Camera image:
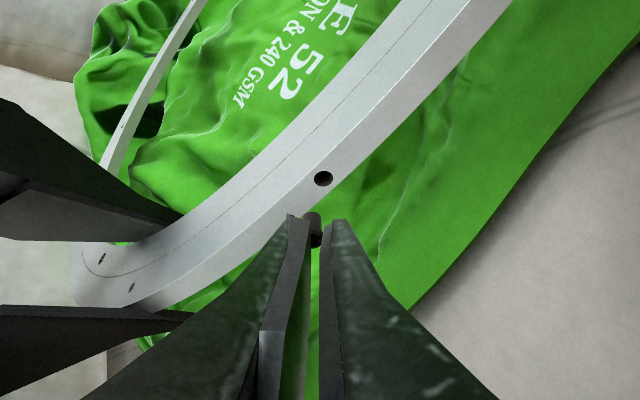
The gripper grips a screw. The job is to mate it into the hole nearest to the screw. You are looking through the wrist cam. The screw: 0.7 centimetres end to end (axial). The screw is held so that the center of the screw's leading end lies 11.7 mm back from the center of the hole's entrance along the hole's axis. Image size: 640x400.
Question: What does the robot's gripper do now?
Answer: Swing the screw's rear end 3° right, pivoting on its leading end. Shift the screw 3.8 mm right and 1.5 mm toward the camera. Then push it straight in.
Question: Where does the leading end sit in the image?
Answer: [311, 219]
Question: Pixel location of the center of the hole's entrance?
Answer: [323, 178]
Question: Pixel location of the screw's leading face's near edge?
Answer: [310, 211]
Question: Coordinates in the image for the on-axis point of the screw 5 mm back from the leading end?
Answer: [312, 234]
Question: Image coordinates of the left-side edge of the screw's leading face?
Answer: [301, 219]
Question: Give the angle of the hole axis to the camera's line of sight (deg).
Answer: 37°
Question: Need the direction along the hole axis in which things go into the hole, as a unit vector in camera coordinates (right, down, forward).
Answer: [-0.09, -0.62, 0.78]
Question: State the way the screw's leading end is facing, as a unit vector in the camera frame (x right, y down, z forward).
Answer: [-0.03, -0.62, 0.78]
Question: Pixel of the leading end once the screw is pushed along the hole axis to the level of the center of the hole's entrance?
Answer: [307, 186]
